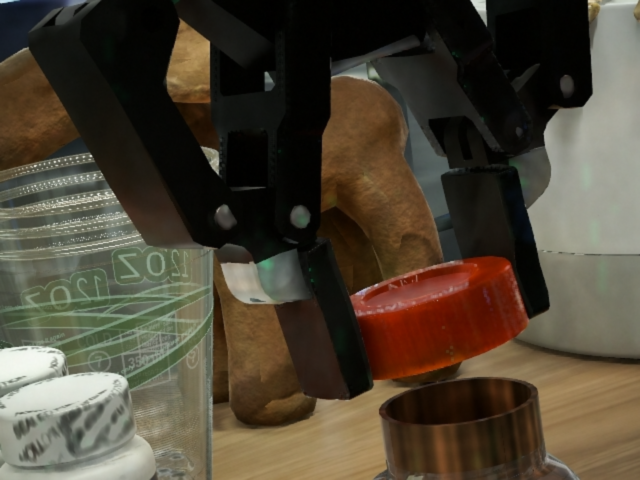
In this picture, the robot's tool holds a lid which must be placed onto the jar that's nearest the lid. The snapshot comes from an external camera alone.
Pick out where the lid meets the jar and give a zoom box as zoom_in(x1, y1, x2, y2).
zoom_in(270, 160, 590, 480)
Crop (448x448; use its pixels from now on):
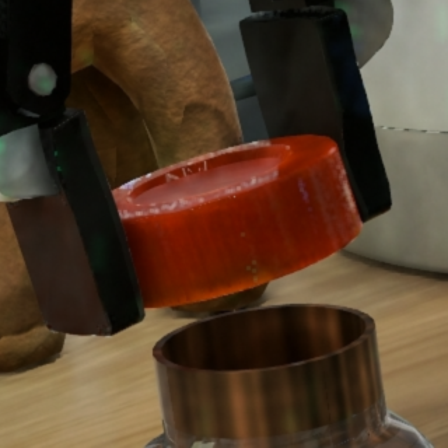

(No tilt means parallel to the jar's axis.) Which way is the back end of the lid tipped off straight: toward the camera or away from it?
The back end is tipped away from the camera.

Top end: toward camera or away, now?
away

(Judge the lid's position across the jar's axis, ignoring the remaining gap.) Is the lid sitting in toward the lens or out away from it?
out

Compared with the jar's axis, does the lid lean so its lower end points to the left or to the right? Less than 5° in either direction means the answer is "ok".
Right

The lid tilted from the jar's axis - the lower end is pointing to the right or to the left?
Right

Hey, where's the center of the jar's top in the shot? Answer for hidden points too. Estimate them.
(263, 337)

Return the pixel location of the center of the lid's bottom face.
(234, 262)

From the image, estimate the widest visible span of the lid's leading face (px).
266 px

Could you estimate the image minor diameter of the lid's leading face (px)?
56 px

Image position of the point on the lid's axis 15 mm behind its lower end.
(208, 177)

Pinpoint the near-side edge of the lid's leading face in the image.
(237, 292)

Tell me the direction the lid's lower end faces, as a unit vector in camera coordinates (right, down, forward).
[0.29, 0.94, 0.15]

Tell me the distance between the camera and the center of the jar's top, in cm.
52.8 cm

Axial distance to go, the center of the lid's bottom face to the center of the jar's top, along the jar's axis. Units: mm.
12.1 mm

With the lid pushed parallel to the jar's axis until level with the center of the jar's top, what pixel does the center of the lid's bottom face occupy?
(244, 332)

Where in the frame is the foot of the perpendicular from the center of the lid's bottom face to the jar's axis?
(253, 267)
